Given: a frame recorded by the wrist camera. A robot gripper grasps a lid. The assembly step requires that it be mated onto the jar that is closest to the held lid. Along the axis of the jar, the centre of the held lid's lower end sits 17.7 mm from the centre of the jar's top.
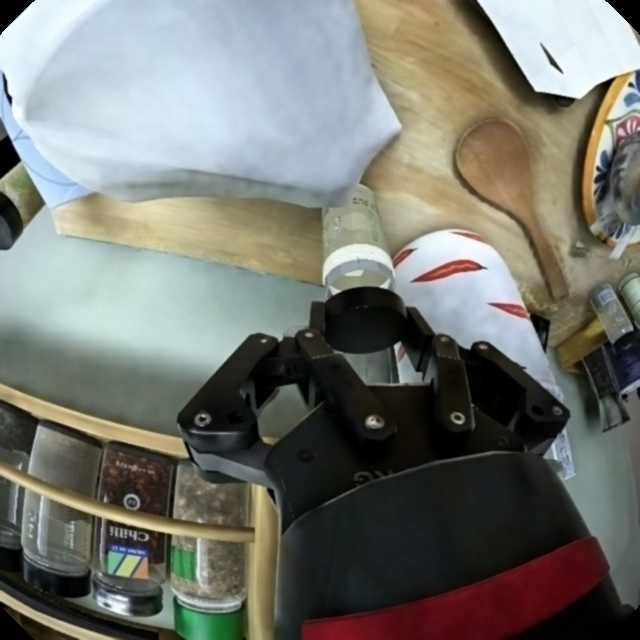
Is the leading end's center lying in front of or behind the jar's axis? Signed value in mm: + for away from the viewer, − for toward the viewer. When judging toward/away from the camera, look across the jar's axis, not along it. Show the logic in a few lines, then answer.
Leading end at (362, 314), jar at (360, 293)
Gap along the axis ≈ 17.7 mm
Pushed straight on, it lands at (360, 291)
Its miss has a component of 2.0 px toward the viewer
Scale that way ≈ 1.03 px/mm
Offset = 2.0 / 1.03 = 1.9 mm
=> -1.9
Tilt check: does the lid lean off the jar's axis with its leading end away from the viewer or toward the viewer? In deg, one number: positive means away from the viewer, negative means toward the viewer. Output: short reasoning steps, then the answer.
Leading end at (362, 314)
10 mm back along its center line: (364, 328)
If it were straight, that would be at (364, 328)
The difference has a component of 0.0 px away from the viewer
At about 0.96 px/mm, that's 0.0 / 0.96 = 0.0 mm
Its back end leans asin(0.0 / 10) = 0° that way
=> 0
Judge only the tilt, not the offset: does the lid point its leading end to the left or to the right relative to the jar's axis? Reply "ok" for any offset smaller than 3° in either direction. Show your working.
Leading end at (362, 314)
10 mm back along its center line: (364, 328)
If it were straight, that would be at (364, 328)
The difference has a component of 0.2 px to the right
At about 1.77 px/mm, that's 0.2 / 1.77 = 0.1 mm
Its back end leans asin(0.1 / 10) = 1° that way, so its leading end points to the left
=> ok
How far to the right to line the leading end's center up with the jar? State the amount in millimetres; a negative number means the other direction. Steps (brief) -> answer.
Leading end at (362, 314), jar at (360, 293)
Gap along the axis ≈ 17.7 mm
Pushed straight on, it lands at (360, 291)
Its miss has a component of 0.4 px to the left
Scale that way ≈ 1.61 px/mm
Offset = 0.4 / 1.61 = 0.2 mm
=> 0.2
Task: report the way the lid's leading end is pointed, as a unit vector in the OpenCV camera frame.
[-0.01, -0.82, 0.57]
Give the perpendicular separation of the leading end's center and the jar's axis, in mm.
1.9 mm
